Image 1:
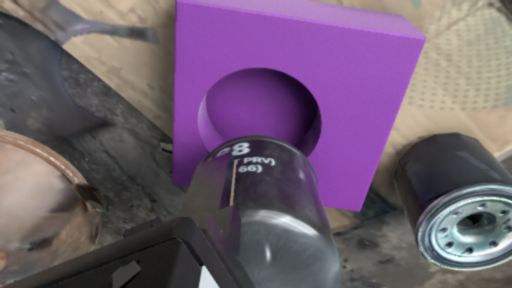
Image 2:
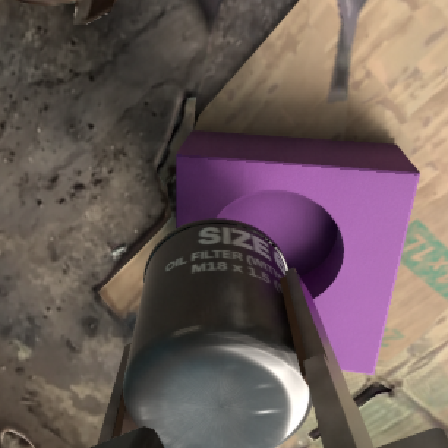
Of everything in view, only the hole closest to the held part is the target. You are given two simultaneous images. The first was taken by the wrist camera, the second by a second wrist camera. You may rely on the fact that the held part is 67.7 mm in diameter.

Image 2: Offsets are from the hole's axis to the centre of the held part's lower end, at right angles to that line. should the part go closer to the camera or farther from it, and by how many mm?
closer to the camera, 4 mm

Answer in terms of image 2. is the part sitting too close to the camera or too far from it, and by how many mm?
too far from the camera, 4 mm

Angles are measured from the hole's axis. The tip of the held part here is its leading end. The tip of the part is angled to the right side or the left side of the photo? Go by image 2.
It is angled to the left side.

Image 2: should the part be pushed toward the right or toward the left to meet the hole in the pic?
toward the right

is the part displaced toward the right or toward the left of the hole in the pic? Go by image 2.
toward the left

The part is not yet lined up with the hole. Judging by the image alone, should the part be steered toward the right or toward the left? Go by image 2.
Toward the right

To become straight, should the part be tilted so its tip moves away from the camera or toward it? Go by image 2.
It should be tilted so its tip moves away from the camera.

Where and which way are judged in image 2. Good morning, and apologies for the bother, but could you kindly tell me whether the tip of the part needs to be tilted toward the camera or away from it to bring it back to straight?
Away

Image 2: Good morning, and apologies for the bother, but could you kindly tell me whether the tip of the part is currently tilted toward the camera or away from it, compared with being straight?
Toward
